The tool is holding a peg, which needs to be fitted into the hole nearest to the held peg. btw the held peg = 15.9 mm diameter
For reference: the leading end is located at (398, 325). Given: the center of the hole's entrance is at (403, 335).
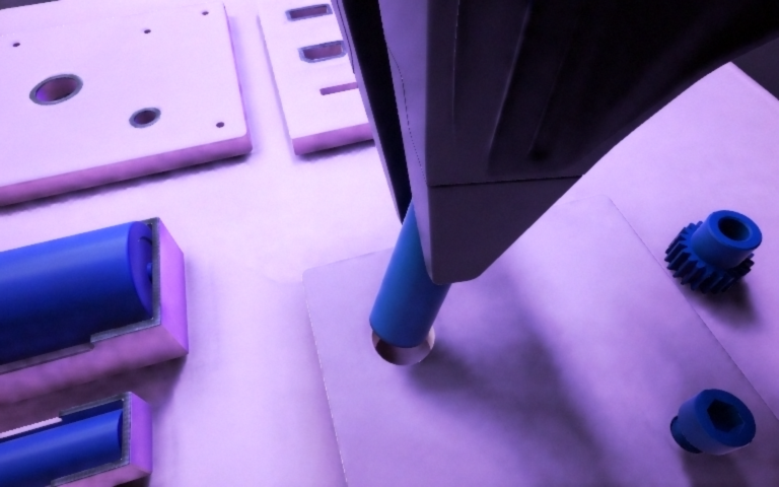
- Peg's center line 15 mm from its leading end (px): (415, 283)
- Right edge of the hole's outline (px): (434, 335)
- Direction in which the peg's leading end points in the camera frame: [-0.28, 0.78, 0.56]
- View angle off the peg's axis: 47°
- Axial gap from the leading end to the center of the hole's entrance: 9 mm
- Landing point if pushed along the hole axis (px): (398, 339)
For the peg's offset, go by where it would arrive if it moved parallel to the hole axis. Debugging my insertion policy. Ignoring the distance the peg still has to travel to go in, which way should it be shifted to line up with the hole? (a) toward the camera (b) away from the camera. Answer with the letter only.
b
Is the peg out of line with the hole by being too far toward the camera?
Yes
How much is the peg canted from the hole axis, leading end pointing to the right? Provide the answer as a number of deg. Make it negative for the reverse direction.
-17
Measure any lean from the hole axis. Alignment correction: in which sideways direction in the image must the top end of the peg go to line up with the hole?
Left
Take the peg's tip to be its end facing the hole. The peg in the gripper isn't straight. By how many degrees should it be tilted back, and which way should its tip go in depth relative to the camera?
20°, tip away from the camera
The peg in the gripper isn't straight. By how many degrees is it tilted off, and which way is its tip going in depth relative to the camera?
20°, tip toward the camera
